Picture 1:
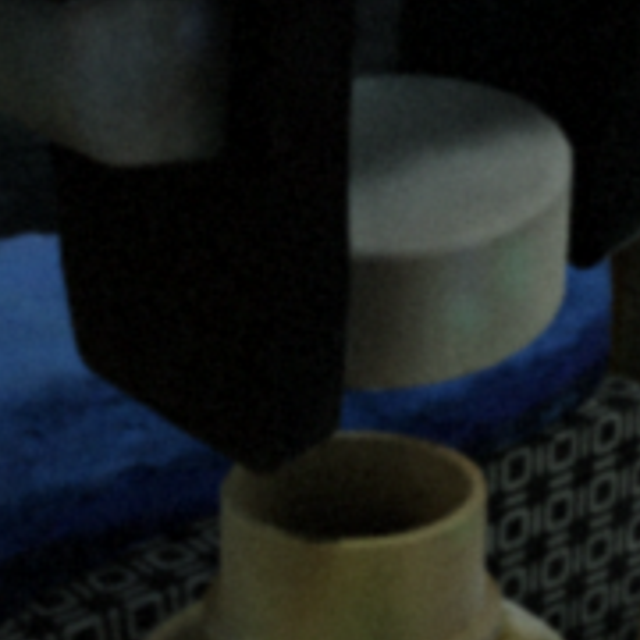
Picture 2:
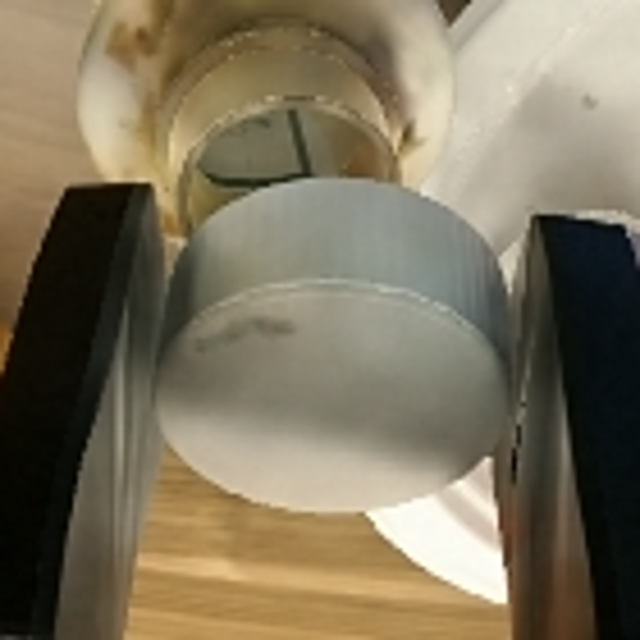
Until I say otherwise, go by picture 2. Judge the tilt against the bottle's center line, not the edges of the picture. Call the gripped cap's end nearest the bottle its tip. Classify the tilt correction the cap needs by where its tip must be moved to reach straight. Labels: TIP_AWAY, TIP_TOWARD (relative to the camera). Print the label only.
TIP_AWAY
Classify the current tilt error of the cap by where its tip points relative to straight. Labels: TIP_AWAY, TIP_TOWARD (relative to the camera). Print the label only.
TIP_TOWARD
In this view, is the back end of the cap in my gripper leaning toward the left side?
Yes
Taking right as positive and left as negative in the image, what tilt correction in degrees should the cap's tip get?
-11°
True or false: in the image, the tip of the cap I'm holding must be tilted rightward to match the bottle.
False
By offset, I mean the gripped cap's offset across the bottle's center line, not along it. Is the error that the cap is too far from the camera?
Yes
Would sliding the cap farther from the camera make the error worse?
Yes
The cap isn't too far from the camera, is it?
Yes, it is.
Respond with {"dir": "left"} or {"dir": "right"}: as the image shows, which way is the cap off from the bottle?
{"dir": "right"}
